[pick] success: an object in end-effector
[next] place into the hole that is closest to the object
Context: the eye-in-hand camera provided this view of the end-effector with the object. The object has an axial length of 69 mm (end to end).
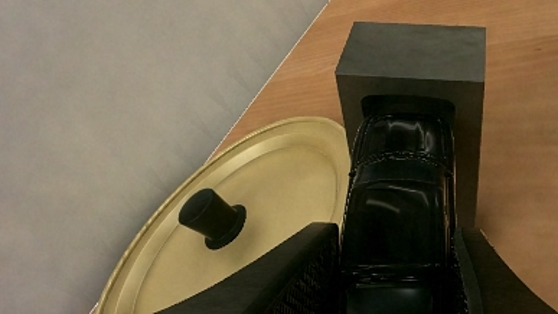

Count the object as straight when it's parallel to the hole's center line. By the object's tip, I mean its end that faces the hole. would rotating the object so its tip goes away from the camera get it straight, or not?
yes
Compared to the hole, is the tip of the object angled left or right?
Left.
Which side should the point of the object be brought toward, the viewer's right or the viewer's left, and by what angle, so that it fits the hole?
The viewer's right, 6°
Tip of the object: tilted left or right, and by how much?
Left by 6°
